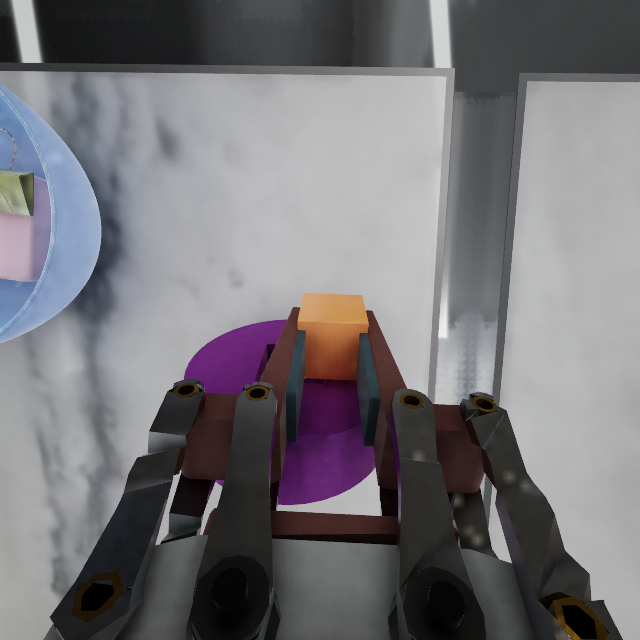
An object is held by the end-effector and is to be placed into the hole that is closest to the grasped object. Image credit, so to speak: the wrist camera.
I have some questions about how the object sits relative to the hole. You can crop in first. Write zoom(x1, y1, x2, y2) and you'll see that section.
zoom(220, 150, 490, 420)
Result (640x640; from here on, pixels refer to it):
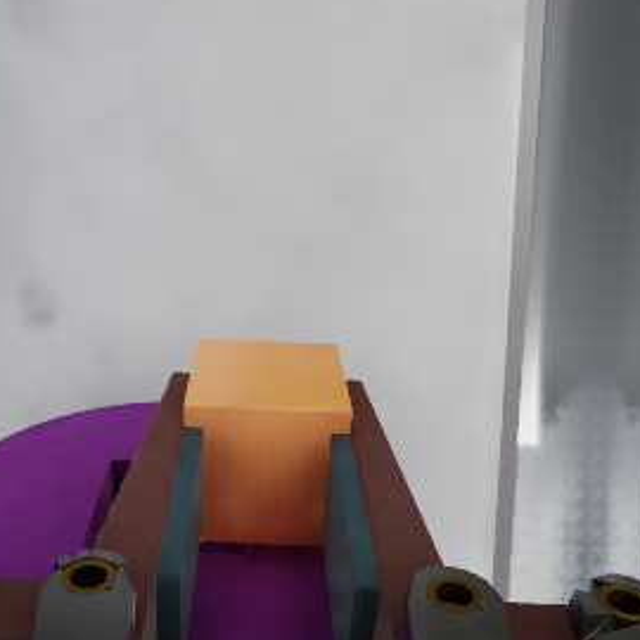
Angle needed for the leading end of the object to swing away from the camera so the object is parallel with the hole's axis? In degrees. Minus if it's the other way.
-1
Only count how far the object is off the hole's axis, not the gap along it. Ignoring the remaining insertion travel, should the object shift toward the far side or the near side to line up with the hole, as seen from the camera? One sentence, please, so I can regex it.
It should shift toward the far side.
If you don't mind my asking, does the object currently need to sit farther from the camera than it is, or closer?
farther
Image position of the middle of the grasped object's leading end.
(261, 499)
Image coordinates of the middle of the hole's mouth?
(173, 502)
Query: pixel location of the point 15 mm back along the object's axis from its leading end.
(264, 431)
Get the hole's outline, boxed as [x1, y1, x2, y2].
[82, 460, 249, 554]
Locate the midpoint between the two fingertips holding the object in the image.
(264, 431)
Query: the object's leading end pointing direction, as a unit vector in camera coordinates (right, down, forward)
[-0.03, 0.90, 0.44]
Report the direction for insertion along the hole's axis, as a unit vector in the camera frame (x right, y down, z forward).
[-0.03, 0.90, 0.43]
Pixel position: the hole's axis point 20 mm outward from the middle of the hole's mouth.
(173, 411)
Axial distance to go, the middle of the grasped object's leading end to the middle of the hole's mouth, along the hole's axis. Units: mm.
2.1 mm
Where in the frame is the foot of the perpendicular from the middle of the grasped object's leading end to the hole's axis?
(173, 493)
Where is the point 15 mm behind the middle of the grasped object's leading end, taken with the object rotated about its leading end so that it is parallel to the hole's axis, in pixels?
(265, 430)
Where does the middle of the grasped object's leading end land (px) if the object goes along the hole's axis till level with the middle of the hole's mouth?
(260, 508)
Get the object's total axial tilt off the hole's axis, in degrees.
1
